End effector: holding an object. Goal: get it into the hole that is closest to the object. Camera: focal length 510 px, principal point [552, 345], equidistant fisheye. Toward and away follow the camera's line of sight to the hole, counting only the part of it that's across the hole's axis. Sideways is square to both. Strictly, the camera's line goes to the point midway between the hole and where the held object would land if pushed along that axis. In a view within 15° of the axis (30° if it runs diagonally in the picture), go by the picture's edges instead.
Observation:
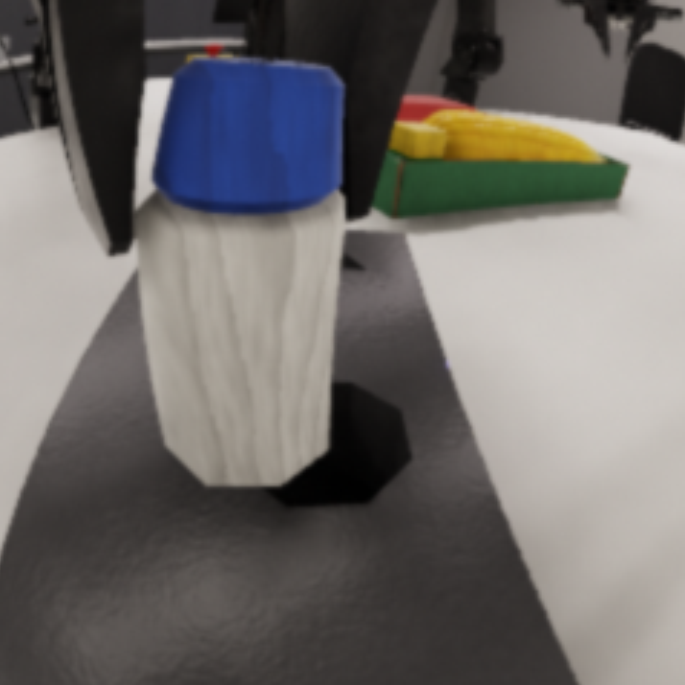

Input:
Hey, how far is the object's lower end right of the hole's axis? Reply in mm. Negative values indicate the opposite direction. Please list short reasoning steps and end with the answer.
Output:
Lower end at [249, 433], hole at [322, 436]
Gap along the axis ≈ 8.6 mm
Pushed straight in, it lands at [257, 475]
Its miss has a component of 69.6 px left
Scale that way ≈ 6.34 px/mm
Offset = 69.6 / 6.34 = 11.0 mm
=> -11.0

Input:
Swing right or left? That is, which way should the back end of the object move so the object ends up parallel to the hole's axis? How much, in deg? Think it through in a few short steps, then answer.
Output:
Lower end at [249, 433]
30 mm back along its center line: [244, 214]
If it were straight, that would be at [230, 217]
The difference has a component of 13.0 px right
At about 9.04 px/mm, that's 13.0 / 9.04 = 1.4 mm
Its back end leans asin(1.4 / 30) = 3° that way, so its lower end points left
=> 3° left

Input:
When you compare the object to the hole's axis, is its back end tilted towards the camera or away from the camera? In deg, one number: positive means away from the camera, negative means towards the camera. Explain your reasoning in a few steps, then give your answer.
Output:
Lower end at [249, 433]
30 mm back along its center line: [244, 214]
If it were straight, that would be at [230, 217]
The difference has a component of 2.6 px away from the camera
At about 3.38 px/mm, that's 2.6 / 3.38 = 0.8 mm
Its back end leans asin(0.8 / 30) = 2° that way, so its lower end points towards the camera
=> 2

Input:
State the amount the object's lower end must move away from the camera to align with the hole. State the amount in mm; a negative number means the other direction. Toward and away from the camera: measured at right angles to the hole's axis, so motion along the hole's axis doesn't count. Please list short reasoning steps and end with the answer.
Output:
Lower end at [249, 433], hole at [322, 436]
Gap along the axis ≈ 8.6 mm
Pushed straight in, it lands at [257, 475]
Its miss has a component of 32.9 px towards the camera
Scale that way ≈ 4.75 px/mm
Offset = 32.9 / 4.75 = 6.9 mm
=> 6.9

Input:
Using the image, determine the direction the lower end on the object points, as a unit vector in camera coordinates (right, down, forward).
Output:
[-0.28, 0.84, 0.46]

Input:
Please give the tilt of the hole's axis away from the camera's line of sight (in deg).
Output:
46

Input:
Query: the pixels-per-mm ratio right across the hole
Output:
6.1
